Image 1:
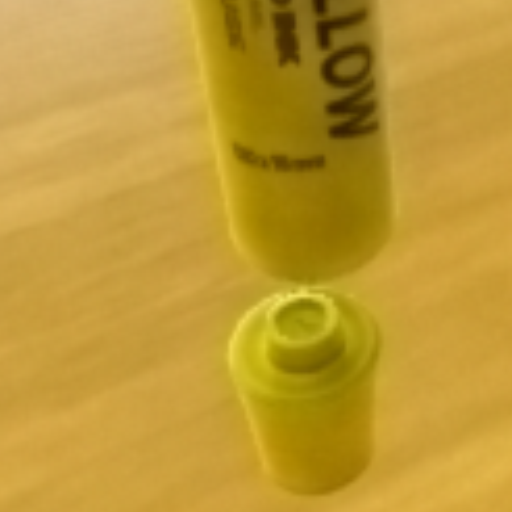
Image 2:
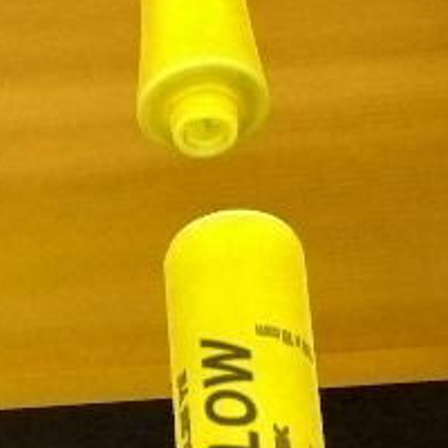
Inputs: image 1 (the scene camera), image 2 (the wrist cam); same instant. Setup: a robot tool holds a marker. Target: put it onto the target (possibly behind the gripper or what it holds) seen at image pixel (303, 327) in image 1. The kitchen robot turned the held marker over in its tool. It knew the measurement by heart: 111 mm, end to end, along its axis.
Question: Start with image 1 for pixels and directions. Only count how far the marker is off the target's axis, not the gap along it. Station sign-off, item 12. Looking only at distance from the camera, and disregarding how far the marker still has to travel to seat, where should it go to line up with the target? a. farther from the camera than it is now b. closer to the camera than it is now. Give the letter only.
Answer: a
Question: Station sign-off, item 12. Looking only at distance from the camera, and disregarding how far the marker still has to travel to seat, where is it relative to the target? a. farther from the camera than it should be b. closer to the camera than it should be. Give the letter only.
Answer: b
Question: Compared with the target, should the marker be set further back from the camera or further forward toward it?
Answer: Further back
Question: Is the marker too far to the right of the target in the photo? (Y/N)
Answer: Y
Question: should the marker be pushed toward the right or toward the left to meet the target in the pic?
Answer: toward the left
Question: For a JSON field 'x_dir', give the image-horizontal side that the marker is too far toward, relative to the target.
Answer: right
